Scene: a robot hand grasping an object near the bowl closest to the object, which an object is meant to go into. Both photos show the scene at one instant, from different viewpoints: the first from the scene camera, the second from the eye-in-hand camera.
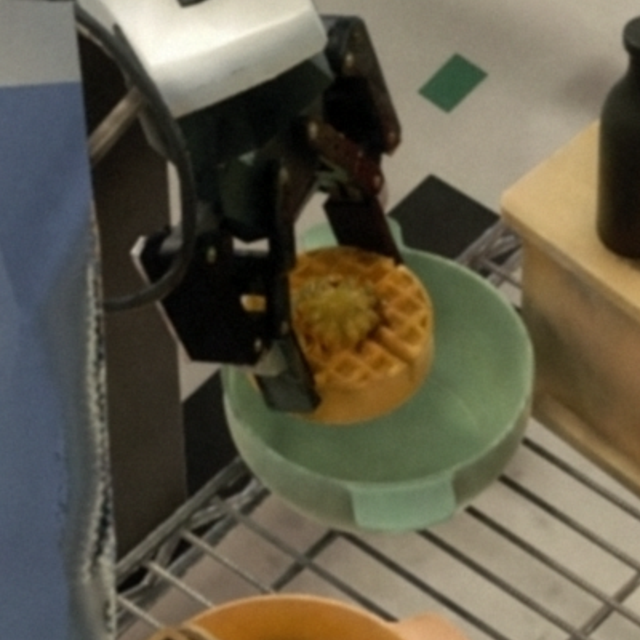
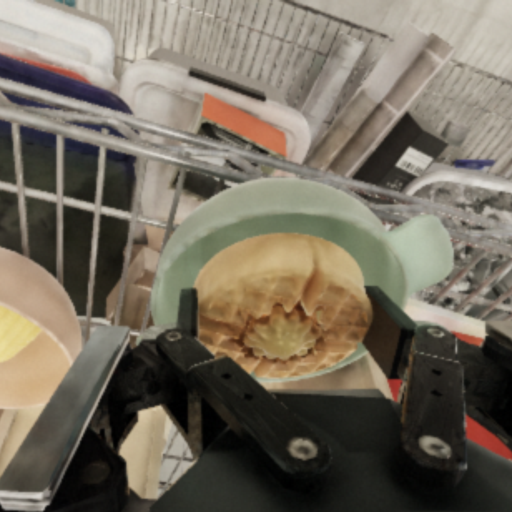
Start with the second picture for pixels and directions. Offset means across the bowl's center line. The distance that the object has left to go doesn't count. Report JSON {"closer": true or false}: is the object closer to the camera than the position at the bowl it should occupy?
{"closer": true}

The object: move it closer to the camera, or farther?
Farther
